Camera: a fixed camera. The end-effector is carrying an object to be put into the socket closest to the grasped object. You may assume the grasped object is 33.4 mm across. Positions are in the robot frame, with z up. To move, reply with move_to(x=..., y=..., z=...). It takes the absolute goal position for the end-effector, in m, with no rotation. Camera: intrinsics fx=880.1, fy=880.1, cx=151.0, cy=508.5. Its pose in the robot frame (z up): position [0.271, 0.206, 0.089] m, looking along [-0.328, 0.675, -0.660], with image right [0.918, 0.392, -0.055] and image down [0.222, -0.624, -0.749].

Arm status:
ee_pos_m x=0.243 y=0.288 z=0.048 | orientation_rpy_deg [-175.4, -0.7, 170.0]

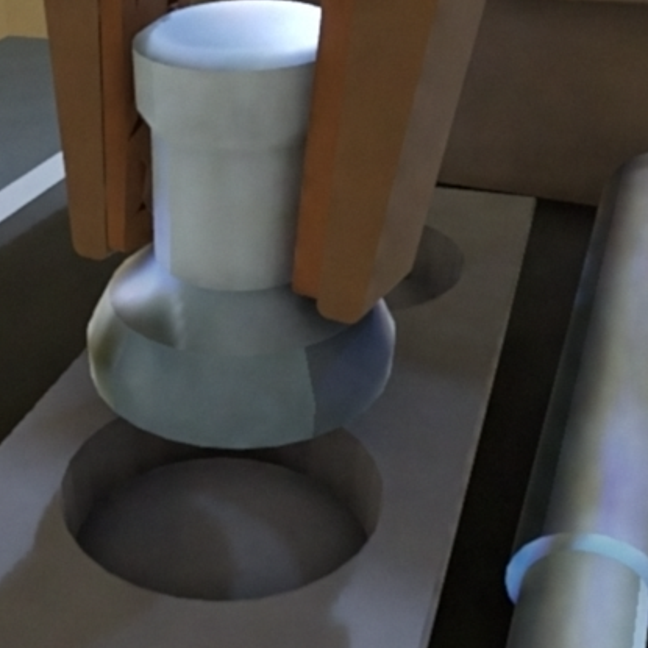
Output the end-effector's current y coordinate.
0.288

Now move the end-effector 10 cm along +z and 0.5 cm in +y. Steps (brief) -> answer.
Now at x=0.243 y=0.288 z=0.048
Move by x=0.000 y=0.005 z=0.100
x: 0.243 + 0.000 = 0.243
y: 0.288 + 0.005 = 0.293
z: 0.048 + 0.100 = 0.148
=> move_to(x=0.243, y=0.293, z=0.148)
